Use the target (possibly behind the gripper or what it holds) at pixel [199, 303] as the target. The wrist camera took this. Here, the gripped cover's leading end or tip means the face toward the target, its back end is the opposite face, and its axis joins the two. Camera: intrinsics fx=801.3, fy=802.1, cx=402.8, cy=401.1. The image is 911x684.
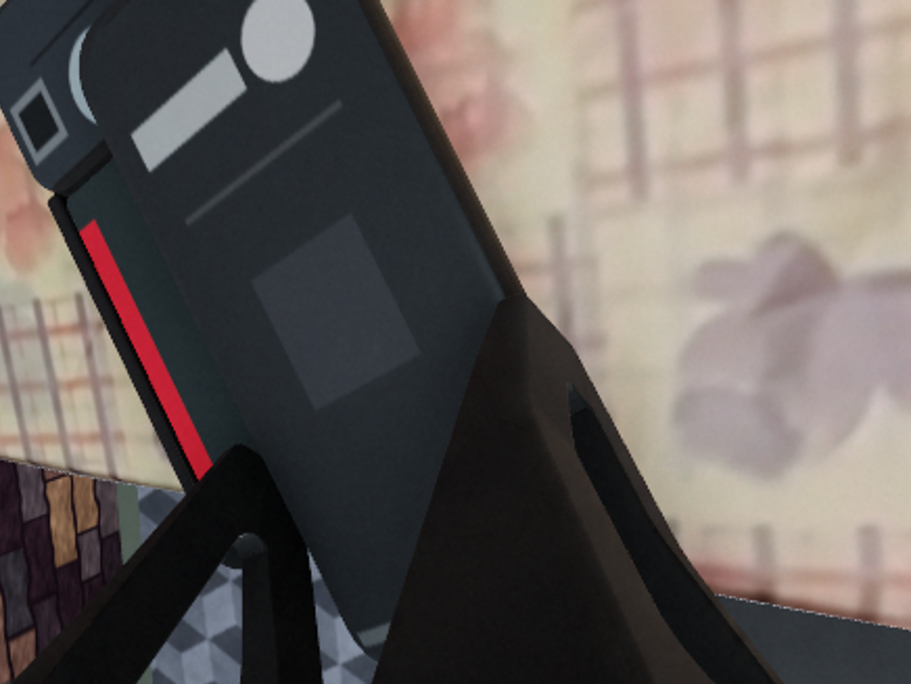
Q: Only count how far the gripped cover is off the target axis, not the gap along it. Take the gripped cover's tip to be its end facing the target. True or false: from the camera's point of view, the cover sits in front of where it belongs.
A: True
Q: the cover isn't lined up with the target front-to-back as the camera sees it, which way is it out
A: forward, toward the camera
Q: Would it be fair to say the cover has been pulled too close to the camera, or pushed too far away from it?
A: pulled
